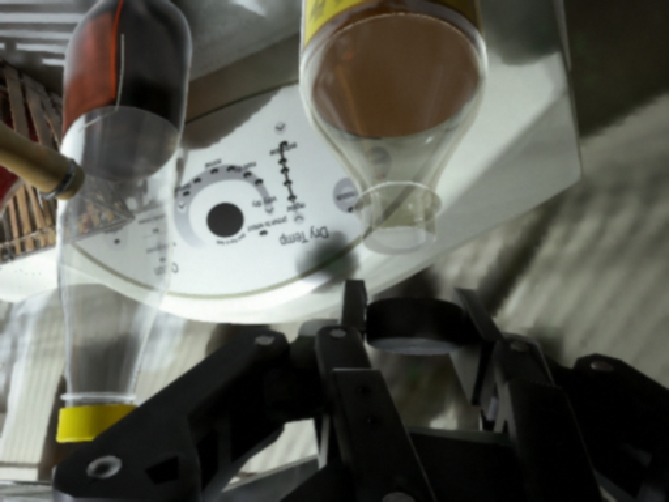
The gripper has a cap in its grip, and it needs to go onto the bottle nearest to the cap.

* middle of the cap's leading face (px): [414, 309]
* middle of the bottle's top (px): [398, 241]
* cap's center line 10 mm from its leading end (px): [413, 341]
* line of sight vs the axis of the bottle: 66.2°
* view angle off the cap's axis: 75.2°
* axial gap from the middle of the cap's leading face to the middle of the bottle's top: 21.6 mm
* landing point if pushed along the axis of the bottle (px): [410, 247]
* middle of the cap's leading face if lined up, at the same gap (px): [401, 306]
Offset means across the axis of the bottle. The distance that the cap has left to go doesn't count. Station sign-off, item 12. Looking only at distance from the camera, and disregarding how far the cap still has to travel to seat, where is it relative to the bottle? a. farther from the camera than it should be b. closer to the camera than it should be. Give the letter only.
a
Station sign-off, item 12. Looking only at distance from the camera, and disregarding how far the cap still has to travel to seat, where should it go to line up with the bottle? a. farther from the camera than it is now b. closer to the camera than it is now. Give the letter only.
b
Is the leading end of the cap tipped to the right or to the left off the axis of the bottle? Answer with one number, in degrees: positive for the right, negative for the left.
4.1
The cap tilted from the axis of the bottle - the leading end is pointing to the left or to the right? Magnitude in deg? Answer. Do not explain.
right, 4.1°
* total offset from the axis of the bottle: 6.0 mm
